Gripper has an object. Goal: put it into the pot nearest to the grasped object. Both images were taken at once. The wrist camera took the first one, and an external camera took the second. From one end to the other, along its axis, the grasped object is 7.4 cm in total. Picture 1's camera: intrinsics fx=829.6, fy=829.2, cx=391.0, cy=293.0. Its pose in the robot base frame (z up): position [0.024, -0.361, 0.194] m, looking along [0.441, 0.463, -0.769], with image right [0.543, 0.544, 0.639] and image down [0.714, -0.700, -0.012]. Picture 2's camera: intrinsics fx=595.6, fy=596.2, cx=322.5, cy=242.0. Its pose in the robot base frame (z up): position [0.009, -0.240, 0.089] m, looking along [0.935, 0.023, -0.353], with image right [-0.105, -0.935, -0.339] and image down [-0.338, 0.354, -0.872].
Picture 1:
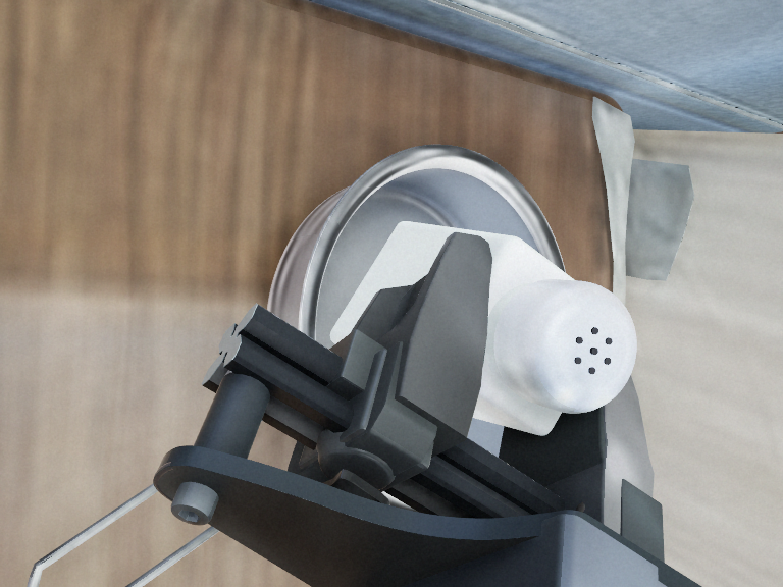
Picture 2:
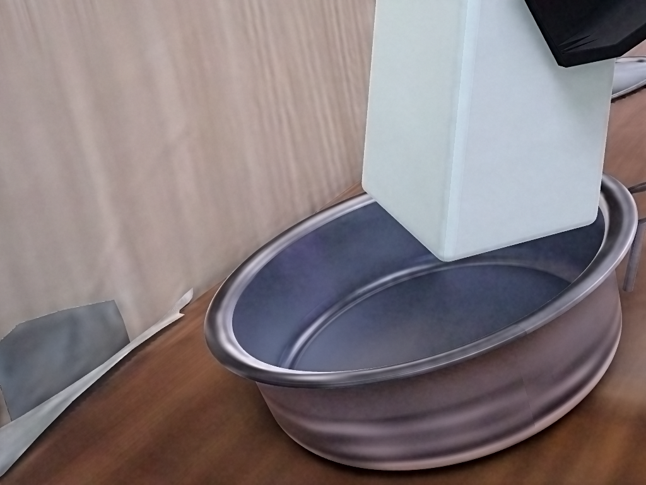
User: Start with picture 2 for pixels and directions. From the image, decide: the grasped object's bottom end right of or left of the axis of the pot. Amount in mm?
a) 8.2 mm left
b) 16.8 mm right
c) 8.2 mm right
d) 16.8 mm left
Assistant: b
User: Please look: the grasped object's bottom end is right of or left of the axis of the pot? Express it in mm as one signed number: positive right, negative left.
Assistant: 16.8
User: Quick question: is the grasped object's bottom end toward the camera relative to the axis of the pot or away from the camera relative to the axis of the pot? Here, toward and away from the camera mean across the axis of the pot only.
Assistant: toward
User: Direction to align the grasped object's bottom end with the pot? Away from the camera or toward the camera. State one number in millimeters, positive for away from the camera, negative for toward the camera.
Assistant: 17.5
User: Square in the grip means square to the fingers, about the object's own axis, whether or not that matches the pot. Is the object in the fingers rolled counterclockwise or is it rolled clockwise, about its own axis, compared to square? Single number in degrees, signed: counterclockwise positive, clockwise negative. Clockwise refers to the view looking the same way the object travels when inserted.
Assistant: 0
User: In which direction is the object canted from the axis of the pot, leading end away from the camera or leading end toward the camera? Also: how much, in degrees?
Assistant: away, 8 deg
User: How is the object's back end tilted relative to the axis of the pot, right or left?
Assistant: right
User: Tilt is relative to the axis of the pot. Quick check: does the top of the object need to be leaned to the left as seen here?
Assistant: Yes.
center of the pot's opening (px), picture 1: (455, 330)
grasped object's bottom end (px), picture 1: (417, 314)
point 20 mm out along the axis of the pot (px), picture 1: (510, 332)
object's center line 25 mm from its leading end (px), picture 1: (461, 323)
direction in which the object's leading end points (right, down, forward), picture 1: [-0.35, -0.05, 0.93]
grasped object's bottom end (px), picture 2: (470, 206)
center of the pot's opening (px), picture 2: (400, 245)
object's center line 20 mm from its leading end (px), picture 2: (480, 109)
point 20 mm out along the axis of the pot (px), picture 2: (374, 168)
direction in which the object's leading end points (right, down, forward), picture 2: [0.04, 0.86, 0.51]
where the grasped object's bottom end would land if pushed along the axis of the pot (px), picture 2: (484, 255)
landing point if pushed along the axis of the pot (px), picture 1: (388, 314)
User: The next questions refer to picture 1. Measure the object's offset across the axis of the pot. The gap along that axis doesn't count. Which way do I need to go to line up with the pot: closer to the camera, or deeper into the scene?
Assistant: Deeper into the scene.
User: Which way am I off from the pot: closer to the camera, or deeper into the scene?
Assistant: Closer to the camera.
